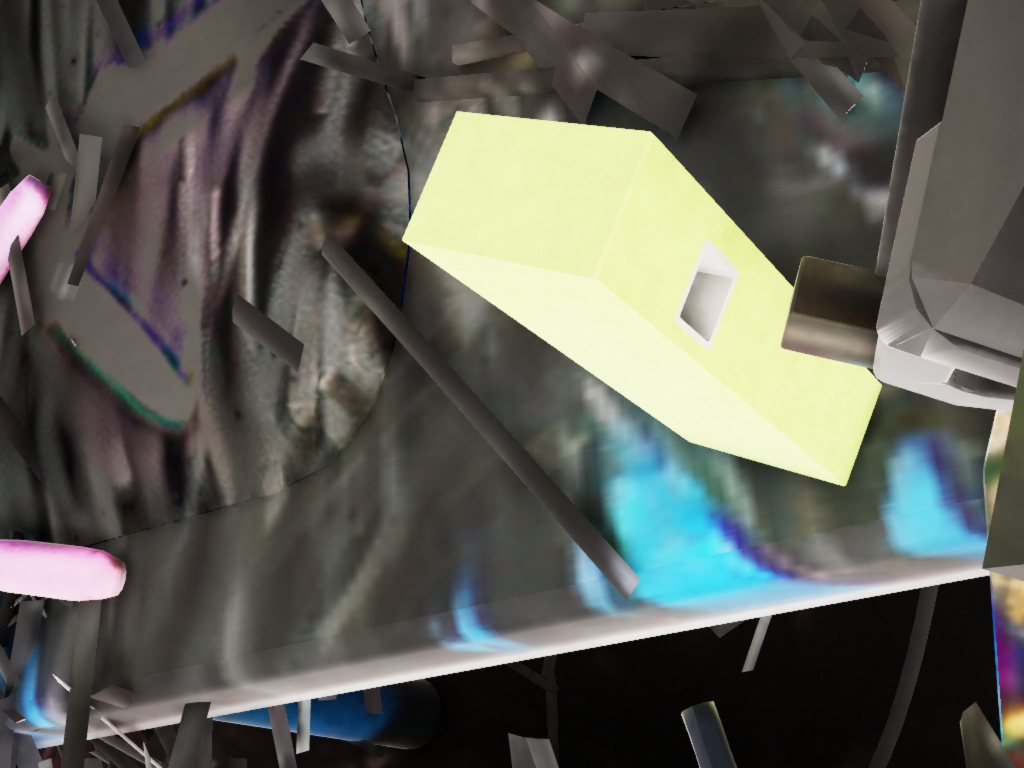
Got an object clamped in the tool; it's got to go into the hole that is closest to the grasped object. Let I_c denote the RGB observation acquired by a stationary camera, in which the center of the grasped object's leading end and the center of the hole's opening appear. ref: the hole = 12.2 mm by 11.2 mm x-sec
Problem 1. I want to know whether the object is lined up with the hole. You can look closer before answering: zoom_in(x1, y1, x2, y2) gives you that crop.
zoom_in(550, 170, 850, 470)
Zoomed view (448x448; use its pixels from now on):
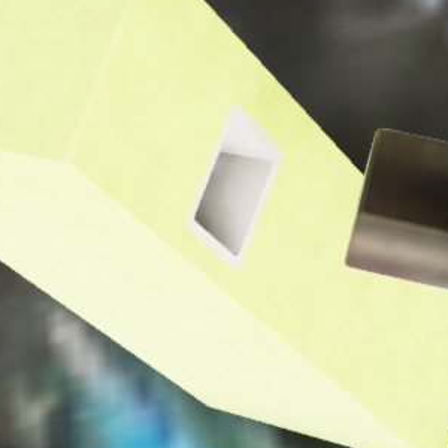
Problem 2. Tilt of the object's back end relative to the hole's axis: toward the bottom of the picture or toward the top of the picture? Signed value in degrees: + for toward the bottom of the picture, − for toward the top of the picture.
1
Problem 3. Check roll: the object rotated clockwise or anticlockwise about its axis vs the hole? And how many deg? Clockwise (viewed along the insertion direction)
17 degrees clockwise
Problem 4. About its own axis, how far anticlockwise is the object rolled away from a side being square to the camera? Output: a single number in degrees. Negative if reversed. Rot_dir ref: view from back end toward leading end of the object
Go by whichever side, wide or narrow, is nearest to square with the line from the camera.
-35
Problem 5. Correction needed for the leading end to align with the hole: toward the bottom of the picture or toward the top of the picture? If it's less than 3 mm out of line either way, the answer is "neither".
neither
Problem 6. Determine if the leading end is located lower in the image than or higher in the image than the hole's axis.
higher
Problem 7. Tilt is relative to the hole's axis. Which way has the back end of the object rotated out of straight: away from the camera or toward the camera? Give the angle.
Away from the camera, 27°
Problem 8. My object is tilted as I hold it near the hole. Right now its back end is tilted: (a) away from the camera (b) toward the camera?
a
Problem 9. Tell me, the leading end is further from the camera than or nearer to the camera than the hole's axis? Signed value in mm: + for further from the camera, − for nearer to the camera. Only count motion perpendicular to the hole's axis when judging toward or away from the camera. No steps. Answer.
-3
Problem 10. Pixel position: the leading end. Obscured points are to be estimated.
[359, 197]
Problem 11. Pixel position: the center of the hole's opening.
[235, 187]
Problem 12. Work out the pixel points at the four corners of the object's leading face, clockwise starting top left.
[377, 124], [356, 214], [342, 268], [362, 181]
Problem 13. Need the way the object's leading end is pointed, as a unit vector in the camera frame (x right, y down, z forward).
[-0.95, -0.23, 0.19]
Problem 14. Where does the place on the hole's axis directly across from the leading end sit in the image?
[371, 214]
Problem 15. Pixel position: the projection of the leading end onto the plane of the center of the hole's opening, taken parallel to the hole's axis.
[222, 170]
